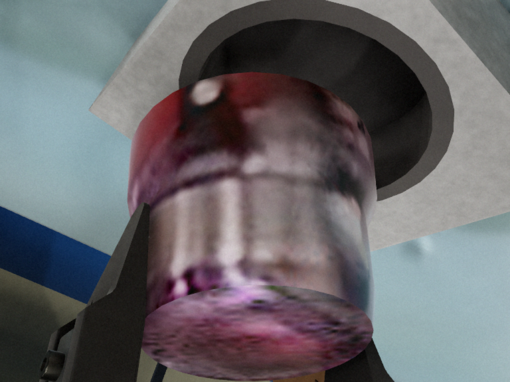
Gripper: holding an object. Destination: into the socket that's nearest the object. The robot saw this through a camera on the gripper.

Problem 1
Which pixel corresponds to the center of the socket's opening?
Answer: (307, 124)
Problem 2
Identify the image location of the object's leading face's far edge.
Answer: (236, 239)
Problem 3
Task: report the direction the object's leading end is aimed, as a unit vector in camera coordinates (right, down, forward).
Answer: [-0.02, -0.77, 0.64]
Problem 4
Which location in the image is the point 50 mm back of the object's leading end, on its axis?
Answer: (254, 304)
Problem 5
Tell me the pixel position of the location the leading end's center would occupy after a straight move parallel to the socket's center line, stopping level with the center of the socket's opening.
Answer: (268, 124)
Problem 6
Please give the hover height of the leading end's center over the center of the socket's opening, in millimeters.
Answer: 23.2 mm
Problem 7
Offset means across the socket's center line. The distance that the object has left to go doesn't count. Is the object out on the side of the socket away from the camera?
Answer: Yes
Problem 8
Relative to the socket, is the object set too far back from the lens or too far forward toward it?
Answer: Too far back from the lens, 6.6 mm.
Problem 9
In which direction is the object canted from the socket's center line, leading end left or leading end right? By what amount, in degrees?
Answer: Left, 16°
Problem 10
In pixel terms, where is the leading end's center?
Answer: (251, 171)
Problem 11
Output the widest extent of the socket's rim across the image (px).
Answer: 240 px
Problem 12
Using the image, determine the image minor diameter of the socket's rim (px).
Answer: 172 px
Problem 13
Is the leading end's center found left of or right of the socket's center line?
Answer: Left
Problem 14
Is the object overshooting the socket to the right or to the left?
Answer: left
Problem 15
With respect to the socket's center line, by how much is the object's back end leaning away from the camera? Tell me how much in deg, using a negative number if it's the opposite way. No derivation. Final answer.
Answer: -7
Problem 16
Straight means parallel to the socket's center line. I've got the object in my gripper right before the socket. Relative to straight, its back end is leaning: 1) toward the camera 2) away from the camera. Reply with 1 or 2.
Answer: 1
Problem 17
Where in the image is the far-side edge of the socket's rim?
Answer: (283, 189)
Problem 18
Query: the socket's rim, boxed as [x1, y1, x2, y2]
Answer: [196, 18, 432, 196]
